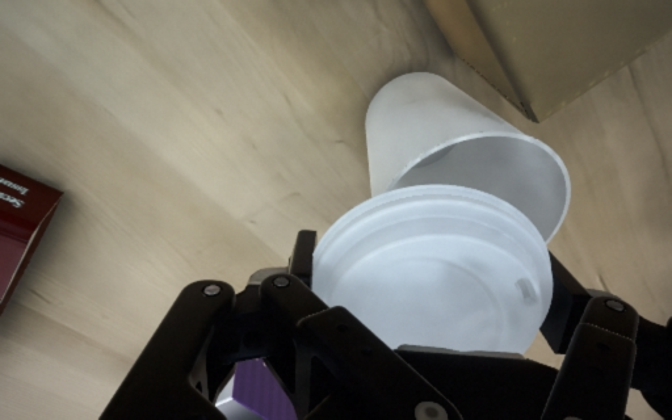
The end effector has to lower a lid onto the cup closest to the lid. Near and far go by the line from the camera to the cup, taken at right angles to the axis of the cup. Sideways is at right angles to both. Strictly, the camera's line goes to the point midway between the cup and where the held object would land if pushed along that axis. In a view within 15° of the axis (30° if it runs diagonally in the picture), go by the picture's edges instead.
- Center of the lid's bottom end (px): [425, 291]
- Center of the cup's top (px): [470, 222]
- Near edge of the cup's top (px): [441, 143]
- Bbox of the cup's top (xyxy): [371, 131, 570, 289]
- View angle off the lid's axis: 41.5°

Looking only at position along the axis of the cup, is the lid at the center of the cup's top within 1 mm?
No
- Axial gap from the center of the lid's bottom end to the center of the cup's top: 24.4 mm
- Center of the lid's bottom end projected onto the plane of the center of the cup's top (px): [409, 244]

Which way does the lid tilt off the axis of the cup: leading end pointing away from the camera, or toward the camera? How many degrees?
Away, 9.9°

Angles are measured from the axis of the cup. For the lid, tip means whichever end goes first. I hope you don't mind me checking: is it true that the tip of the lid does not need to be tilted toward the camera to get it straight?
No

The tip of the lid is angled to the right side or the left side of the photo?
It is angled to the right side.

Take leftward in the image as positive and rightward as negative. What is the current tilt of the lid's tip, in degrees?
-3.9°
